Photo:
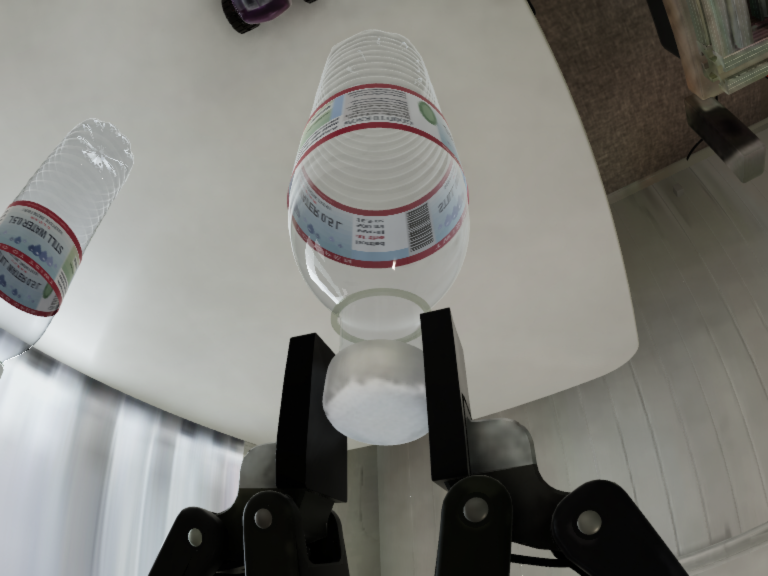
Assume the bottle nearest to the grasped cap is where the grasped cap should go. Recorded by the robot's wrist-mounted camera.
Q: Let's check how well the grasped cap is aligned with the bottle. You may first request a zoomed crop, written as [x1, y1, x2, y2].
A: [250, 300, 440, 490]
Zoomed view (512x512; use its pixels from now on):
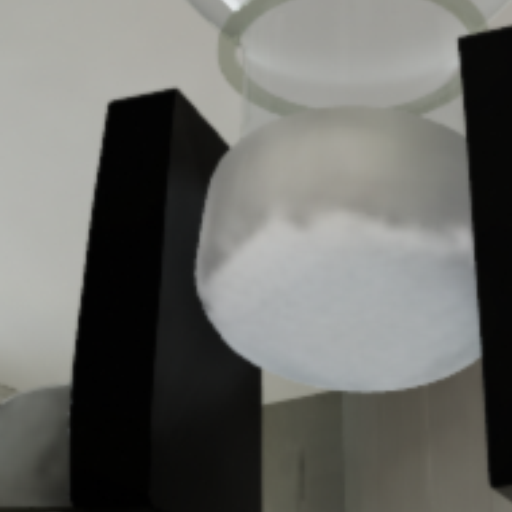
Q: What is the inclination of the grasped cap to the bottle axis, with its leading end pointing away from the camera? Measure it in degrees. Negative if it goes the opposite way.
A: 16
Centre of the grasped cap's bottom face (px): (360, 214)
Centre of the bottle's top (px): (357, 145)
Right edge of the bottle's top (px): (475, 141)
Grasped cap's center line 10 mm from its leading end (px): (354, 299)
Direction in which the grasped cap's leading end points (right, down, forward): [0.05, -0.58, 0.82]
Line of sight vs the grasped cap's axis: 49 degrees
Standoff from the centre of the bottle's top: 7.2 mm
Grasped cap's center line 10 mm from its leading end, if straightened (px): (364, 315)
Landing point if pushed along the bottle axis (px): (358, 146)
